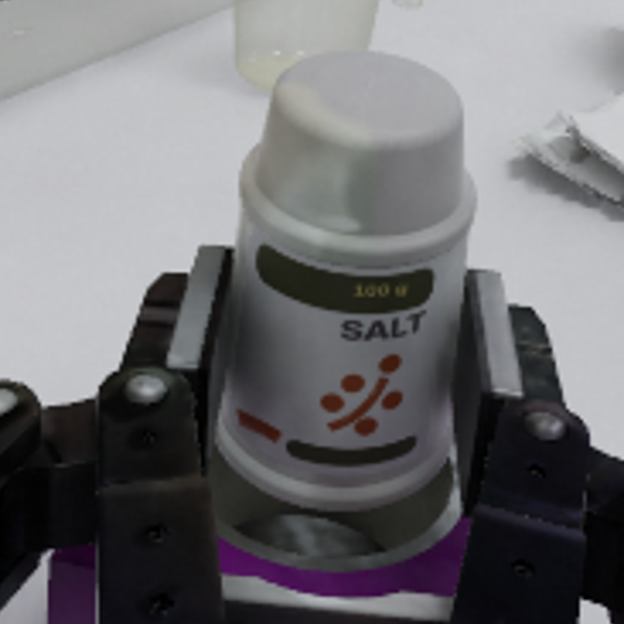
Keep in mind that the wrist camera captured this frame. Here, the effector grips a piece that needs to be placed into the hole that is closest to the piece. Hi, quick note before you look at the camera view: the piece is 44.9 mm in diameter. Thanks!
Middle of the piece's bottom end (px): [331, 415]
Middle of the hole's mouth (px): [319, 456]
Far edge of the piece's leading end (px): [341, 334]
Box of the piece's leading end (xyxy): [208, 334, 454, 514]
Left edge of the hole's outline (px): [187, 437]
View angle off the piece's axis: 46.2 deg
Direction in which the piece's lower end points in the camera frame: [-0.08, 0.89, 0.45]
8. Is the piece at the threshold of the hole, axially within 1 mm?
No
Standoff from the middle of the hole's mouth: 9 mm
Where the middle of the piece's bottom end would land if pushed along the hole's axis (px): [325, 457]
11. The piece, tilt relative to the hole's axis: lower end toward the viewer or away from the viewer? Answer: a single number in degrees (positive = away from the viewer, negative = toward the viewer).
+7.6
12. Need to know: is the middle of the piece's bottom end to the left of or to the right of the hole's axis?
Right
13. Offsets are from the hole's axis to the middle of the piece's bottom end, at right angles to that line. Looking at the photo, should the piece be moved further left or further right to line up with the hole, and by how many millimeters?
Further left, 1 mm
